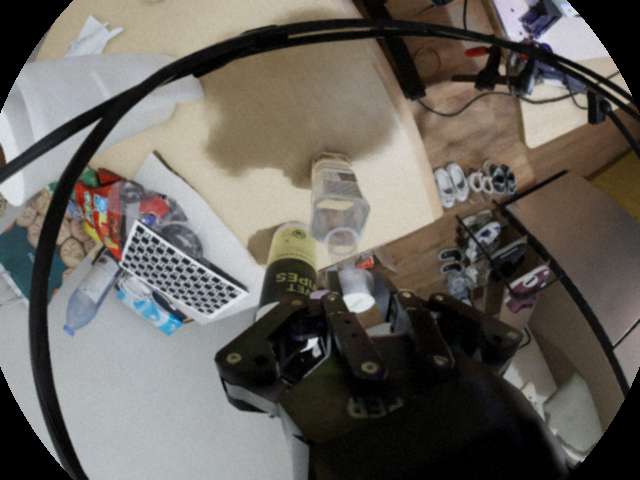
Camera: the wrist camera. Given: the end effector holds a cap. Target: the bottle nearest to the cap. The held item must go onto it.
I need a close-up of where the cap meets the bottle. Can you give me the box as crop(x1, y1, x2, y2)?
crop(300, 220, 400, 320)
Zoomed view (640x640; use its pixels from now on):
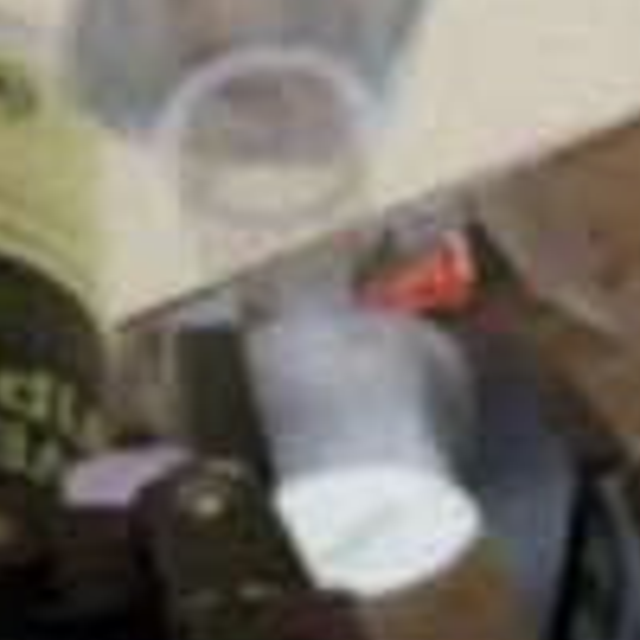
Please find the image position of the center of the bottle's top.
(282, 234)
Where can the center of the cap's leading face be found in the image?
(330, 387)
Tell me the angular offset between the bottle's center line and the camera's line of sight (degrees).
41 degrees
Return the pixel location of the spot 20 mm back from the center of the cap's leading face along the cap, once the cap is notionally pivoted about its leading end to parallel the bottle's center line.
(348, 515)
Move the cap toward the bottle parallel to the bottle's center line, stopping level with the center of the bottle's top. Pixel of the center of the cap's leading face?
(309, 248)
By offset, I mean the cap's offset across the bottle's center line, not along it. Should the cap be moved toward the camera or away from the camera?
toward the camera
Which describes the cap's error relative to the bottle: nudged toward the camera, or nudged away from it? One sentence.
It's nudged away from the camera.
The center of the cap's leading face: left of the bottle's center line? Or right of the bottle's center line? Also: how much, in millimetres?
right, 3 mm
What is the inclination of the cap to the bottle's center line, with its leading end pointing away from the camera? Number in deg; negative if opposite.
-7
